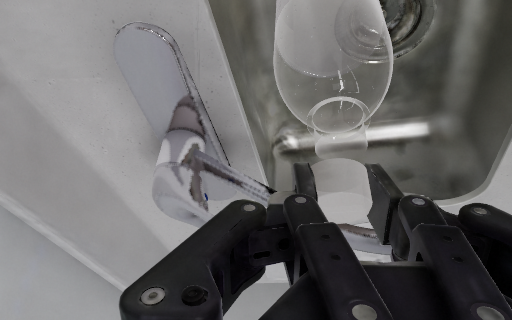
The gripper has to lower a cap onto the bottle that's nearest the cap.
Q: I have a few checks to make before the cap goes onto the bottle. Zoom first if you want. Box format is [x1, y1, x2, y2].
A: [240, 60, 420, 240]
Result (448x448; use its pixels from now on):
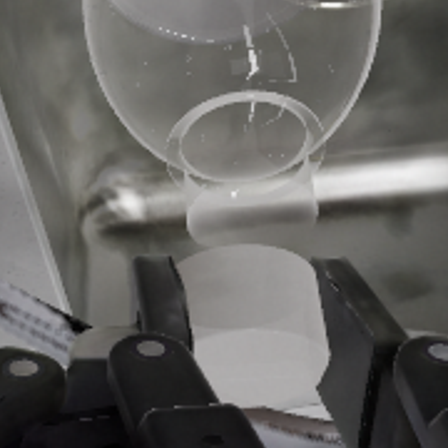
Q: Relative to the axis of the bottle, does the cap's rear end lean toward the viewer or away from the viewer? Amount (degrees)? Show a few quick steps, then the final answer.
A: If it were straight, the cap would be seen about 54° from end-on
It's seen about 57° from end-on
Its rear end leans 57 - 54 = 3° away from the viewer, so its leading end points toward the viewer
Answer: 3° away
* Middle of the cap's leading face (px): (236, 289)
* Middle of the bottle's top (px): (244, 156)
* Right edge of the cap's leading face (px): (317, 281)
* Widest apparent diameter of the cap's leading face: 159 px
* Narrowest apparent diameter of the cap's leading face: 84 px
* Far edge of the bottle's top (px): (249, 207)
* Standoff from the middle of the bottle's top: 34.5 mm
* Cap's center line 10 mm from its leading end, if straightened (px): (240, 333)
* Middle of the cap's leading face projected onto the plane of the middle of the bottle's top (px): (224, 160)
